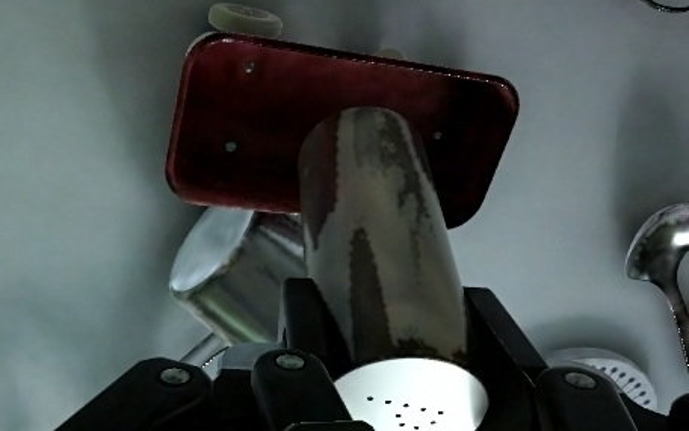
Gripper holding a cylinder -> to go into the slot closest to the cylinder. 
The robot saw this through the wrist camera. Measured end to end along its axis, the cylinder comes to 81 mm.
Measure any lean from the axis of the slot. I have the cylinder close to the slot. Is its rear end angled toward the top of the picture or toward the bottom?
Bottom
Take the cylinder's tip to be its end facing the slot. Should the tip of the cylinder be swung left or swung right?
It should be swung left.
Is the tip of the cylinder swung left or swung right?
It's swung right.
